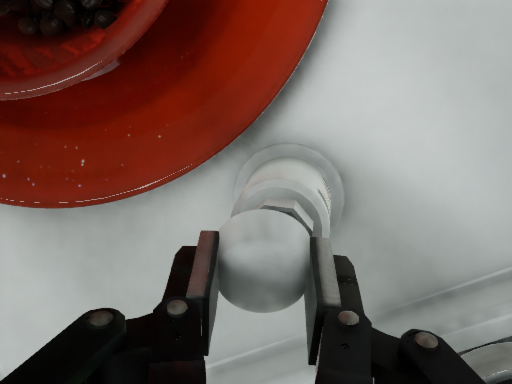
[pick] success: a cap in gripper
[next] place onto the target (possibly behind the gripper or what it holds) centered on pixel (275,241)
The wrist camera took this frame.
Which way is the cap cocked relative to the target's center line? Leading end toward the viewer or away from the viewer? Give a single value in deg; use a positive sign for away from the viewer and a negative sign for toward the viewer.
-20
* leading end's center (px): [263, 248]
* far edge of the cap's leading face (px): [249, 282]
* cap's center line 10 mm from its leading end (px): [262, 269]
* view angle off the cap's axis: 40°
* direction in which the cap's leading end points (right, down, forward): [0.04, -0.56, 0.83]
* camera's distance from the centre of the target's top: 19.6 cm
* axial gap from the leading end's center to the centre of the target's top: 9.6 mm
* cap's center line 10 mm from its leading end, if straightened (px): [259, 258]
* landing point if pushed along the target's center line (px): [266, 240]
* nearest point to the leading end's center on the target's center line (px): [272, 249]
